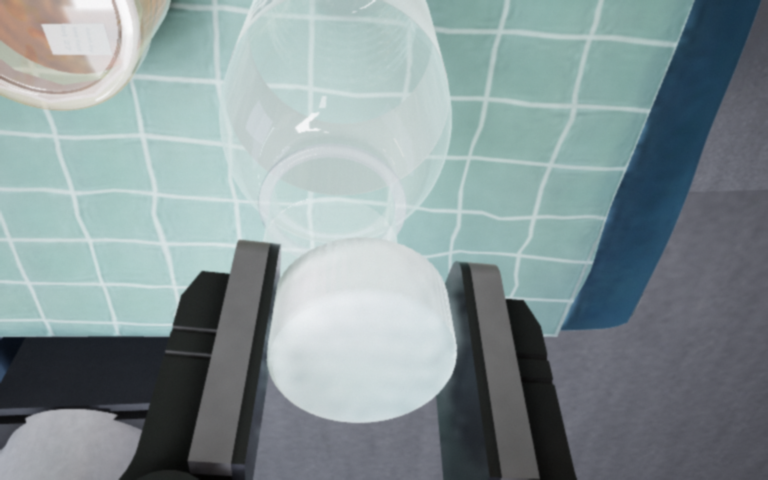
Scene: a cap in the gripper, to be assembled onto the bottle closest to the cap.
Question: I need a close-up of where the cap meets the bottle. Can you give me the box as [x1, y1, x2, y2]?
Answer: [170, 110, 540, 480]
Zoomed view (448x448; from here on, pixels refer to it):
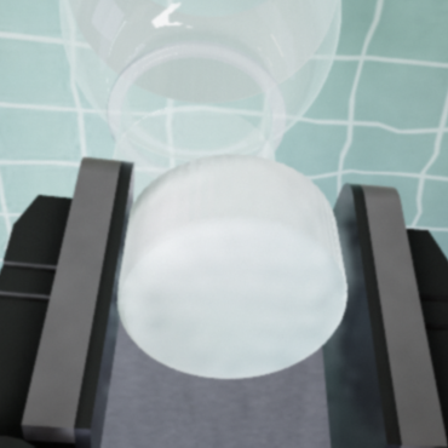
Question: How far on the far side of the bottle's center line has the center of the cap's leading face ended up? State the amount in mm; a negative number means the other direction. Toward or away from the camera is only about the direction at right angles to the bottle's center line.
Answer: -0.4
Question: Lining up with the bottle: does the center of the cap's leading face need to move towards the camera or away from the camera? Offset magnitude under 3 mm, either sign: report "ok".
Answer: ok
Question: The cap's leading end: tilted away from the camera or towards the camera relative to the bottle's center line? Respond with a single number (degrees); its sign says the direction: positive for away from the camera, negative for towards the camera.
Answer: 4.2
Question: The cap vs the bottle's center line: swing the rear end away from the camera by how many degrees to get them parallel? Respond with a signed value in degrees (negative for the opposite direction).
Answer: 4.2
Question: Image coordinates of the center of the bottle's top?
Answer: (194, 171)
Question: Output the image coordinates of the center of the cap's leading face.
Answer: (231, 238)
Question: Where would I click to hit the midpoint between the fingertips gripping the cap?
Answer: (233, 246)
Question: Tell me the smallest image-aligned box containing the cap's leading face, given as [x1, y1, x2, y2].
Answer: [124, 152, 335, 309]
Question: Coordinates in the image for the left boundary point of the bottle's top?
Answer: (111, 169)
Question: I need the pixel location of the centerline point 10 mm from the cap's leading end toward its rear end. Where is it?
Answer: (232, 289)
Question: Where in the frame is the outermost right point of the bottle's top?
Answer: (276, 172)
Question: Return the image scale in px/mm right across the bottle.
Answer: 6.3
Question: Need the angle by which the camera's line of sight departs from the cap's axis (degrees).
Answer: 42.7°
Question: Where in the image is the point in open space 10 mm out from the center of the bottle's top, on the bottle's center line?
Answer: (192, 215)
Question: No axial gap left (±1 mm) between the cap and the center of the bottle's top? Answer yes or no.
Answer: no
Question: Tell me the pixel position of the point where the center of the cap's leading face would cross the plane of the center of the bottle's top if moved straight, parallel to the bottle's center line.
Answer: (230, 170)
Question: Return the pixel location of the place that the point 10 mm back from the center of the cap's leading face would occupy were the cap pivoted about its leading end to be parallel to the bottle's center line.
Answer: (231, 292)
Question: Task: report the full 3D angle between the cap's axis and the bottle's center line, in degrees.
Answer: 4.2°
